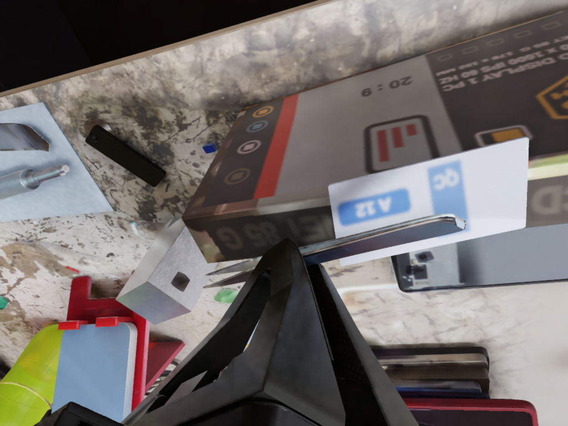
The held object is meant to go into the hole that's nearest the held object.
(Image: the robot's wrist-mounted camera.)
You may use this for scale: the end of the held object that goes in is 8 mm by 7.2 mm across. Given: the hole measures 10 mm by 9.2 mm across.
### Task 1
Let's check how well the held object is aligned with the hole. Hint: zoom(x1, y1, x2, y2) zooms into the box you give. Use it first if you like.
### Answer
zoom(150, 220, 250, 320)
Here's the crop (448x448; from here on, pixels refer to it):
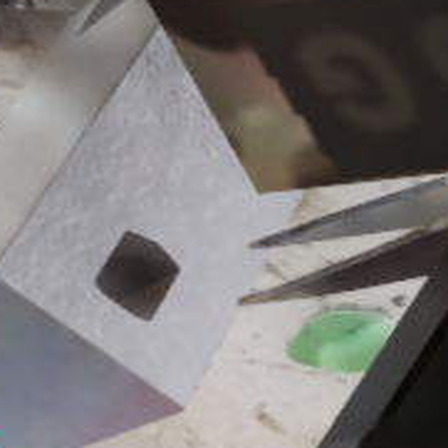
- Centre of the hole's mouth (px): (139, 274)
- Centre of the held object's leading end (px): (244, 274)
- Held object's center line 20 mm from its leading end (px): (318, 256)
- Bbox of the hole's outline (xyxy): [96, 230, 178, 320]
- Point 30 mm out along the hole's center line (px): (253, 217)
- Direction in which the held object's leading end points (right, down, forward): [-0.59, 0.25, 0.77]
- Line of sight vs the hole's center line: 28 degrees
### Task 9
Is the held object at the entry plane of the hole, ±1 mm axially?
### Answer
No
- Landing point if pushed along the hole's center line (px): (178, 304)
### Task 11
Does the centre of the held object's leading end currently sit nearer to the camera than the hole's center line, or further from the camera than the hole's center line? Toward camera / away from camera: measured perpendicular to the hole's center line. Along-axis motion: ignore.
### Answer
Further
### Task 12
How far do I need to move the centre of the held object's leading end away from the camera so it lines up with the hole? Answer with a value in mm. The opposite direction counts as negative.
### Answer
-3
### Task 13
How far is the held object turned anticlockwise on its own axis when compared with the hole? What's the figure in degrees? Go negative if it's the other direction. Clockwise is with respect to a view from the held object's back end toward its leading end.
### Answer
22
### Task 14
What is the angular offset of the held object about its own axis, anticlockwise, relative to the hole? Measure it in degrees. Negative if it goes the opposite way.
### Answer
22
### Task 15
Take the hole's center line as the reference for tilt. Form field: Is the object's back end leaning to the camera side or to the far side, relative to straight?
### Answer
The back end leans 7° to the camera side.
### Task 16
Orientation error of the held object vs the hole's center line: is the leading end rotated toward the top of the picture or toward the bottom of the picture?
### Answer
Up
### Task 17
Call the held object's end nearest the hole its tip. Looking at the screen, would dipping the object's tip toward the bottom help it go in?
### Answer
Yes
